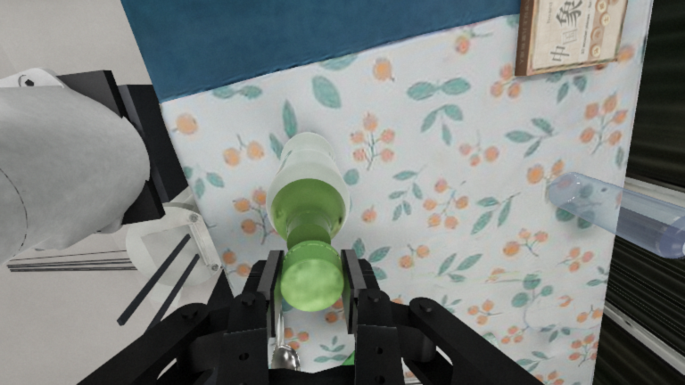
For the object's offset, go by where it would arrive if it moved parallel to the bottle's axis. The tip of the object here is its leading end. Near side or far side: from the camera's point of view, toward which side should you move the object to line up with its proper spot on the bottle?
Near side

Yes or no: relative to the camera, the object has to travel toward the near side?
Yes

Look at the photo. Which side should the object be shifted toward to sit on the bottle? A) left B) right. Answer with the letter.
A

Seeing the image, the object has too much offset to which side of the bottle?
The right
